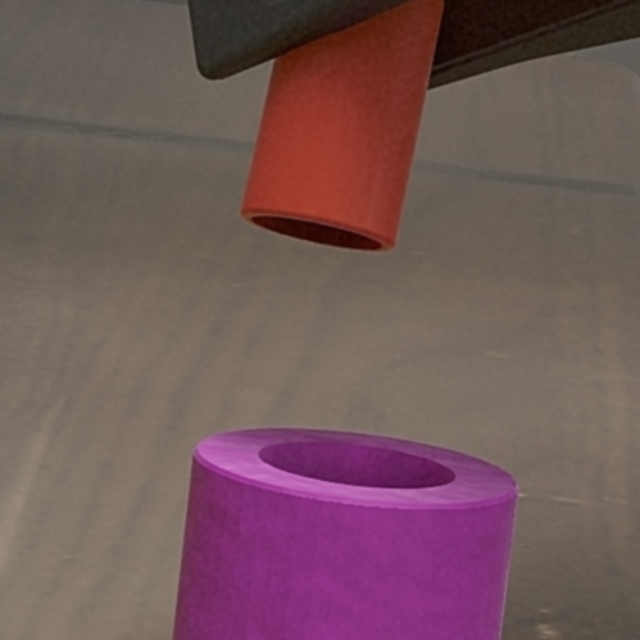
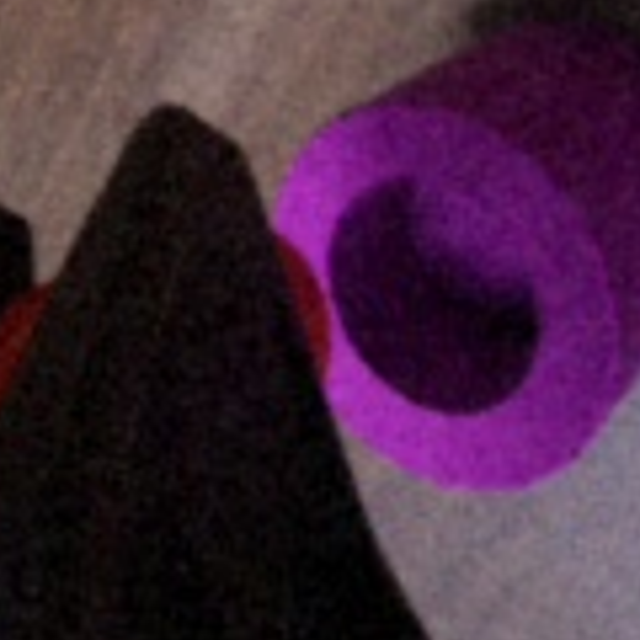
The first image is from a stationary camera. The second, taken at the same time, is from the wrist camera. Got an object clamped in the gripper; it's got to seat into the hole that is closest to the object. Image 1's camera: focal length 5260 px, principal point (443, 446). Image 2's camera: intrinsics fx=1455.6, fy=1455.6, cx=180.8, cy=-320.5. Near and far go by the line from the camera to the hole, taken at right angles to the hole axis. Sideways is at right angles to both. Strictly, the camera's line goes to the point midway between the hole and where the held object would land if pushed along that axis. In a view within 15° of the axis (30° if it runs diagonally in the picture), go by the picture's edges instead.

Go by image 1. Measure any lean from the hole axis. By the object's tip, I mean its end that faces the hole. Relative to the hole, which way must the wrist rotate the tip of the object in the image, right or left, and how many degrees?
Right, 5 degrees
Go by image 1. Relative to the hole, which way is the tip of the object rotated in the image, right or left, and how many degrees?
Left, 5 degrees
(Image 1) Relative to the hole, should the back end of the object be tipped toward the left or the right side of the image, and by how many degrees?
Toward the left side, 5 degrees
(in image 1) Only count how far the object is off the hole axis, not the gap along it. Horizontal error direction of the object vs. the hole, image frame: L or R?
L
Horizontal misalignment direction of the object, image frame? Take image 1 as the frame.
left
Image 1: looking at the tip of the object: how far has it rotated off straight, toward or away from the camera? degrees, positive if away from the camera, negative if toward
-17°
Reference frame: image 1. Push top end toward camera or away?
toward
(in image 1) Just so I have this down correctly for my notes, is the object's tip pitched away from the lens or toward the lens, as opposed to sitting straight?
Toward
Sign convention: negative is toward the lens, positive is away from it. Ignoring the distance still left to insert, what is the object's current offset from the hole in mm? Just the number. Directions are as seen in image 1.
2.2
